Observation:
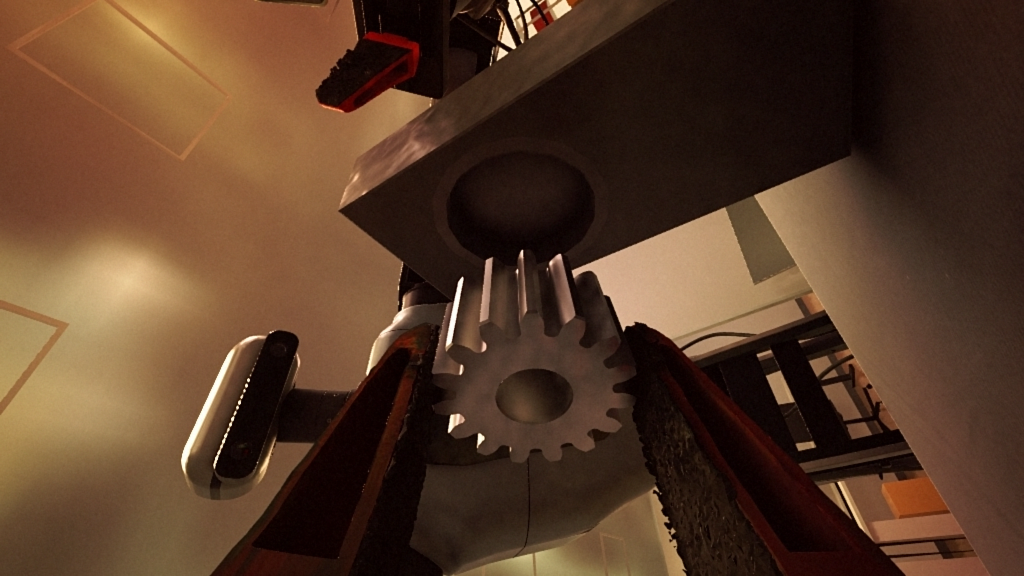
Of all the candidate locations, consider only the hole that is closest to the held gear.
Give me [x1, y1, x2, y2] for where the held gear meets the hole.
[340, 30, 780, 470]
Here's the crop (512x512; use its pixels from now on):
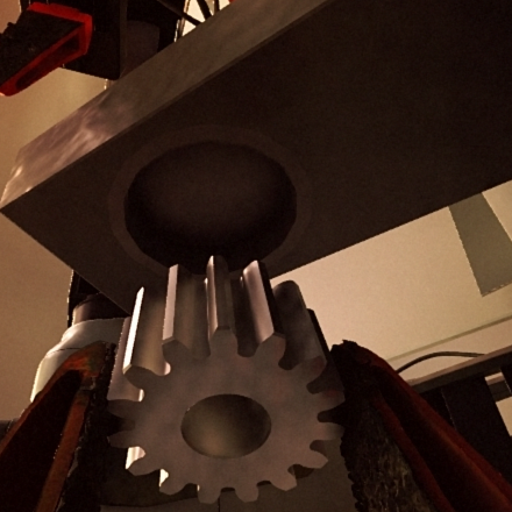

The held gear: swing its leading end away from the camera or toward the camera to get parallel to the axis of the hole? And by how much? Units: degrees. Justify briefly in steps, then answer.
If it were straight, the held gear would be seen about 56° from end-on
It's seen about 36° from end-on
Its tail end leans 56 - 36 = 20° toward the camera, so its leading end points away from the camera
So: toward, 20°

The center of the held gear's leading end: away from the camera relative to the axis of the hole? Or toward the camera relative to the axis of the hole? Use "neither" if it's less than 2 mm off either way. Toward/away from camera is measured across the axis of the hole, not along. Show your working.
Leading end at [219, 341], hole at [210, 216]
Gap along the axis ≈ 40.1 mm
Pushed straight in, it lands at [212, 218]
Its miss has a component of 2.0 px away from the camera
Scale that way ≈ 2.81 px/mm
Offset = 2.0 / 2.81 = 0.7 mm
So: neither
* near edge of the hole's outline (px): [205, 140]
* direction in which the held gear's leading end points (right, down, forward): [-0.01, -0.52, 0.86]
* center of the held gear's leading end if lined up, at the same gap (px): [218, 340]
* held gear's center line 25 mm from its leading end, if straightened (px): [227, 453]
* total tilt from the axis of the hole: 20°
